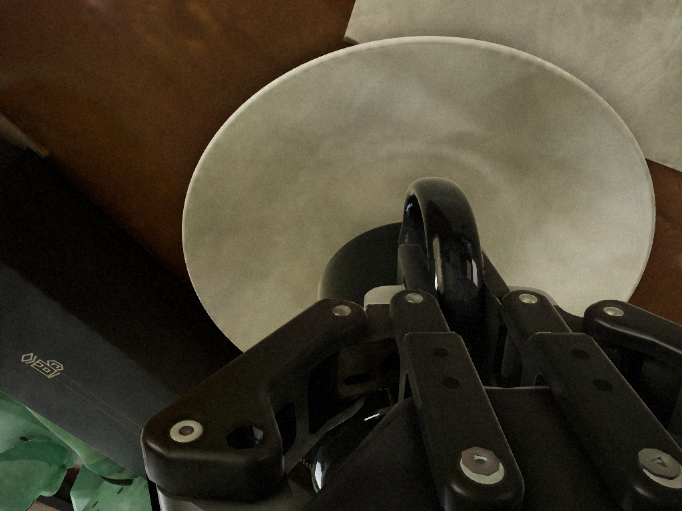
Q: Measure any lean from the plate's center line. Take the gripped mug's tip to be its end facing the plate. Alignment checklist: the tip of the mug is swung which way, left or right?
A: left
